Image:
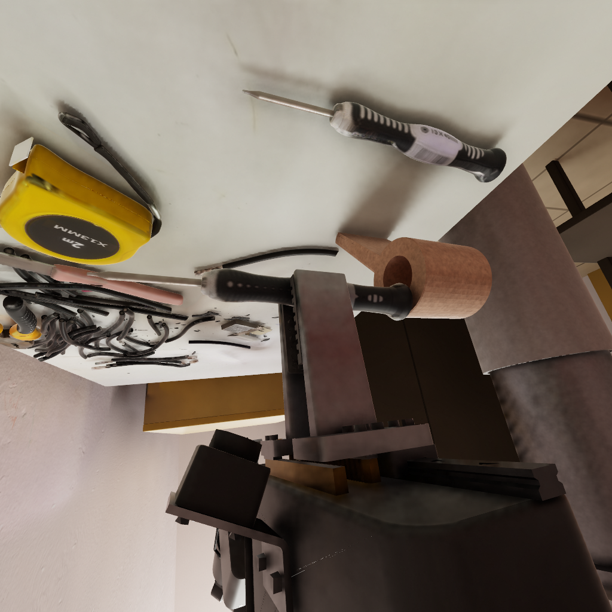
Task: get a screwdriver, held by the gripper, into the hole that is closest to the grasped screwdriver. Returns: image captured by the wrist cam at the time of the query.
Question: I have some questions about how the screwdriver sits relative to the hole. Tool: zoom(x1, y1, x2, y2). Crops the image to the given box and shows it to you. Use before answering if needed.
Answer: zoom(300, 230, 490, 420)
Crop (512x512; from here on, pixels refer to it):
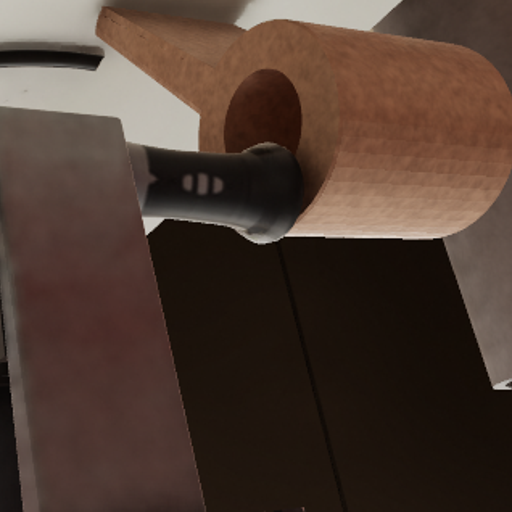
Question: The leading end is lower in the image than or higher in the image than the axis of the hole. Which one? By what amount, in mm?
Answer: lower, 13.0 mm
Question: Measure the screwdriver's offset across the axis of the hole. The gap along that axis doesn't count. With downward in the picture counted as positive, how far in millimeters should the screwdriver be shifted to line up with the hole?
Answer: -13.0 mm
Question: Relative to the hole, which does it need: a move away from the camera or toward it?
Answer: away
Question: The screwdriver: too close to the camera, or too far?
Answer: Too close
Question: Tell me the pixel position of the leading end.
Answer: [274, 194]
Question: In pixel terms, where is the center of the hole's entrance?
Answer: [260, 127]
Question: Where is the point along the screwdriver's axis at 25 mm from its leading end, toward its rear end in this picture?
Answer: [165, 183]
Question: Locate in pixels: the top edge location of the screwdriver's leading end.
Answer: [280, 145]
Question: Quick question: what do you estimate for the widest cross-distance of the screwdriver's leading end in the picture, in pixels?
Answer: 98 px
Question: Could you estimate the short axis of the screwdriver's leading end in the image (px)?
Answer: 64 px
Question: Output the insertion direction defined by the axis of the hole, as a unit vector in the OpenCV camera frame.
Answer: [0.92, 0.03, 0.38]
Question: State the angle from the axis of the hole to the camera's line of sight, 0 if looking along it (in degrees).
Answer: 51.3°
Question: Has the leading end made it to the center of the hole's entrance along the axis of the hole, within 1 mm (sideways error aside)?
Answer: yes
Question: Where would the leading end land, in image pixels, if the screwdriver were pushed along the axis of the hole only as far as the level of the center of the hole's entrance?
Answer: [278, 194]
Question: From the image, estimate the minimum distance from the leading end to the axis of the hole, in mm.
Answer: 14.8 mm
